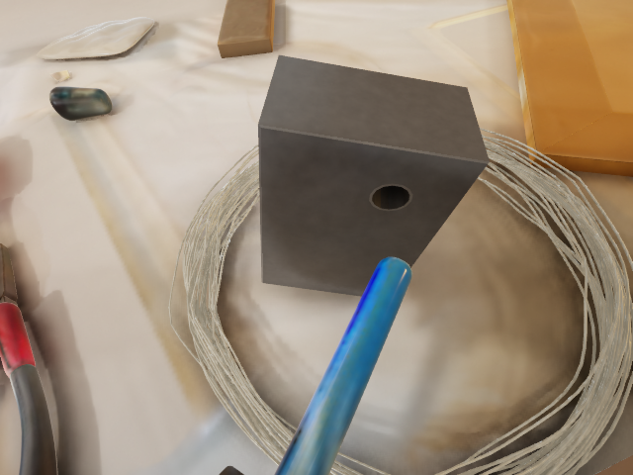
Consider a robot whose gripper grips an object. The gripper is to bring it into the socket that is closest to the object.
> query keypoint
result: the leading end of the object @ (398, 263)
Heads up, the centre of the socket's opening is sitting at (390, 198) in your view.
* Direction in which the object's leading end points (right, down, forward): [0.48, -0.75, 0.45]
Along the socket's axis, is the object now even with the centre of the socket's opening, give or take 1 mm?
No
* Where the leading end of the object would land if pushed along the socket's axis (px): (394, 191)
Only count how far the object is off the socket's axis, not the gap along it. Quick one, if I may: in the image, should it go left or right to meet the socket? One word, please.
left
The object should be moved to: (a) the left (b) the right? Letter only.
a
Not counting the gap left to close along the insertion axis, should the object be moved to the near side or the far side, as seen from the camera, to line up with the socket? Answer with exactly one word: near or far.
far
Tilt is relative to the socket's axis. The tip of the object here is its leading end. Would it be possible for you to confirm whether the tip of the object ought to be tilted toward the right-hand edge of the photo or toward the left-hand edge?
It ought to be tilted toward the left-hand edge.
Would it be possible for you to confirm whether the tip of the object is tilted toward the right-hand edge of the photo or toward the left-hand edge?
It is tilted toward the right-hand edge.
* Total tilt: 23.8°
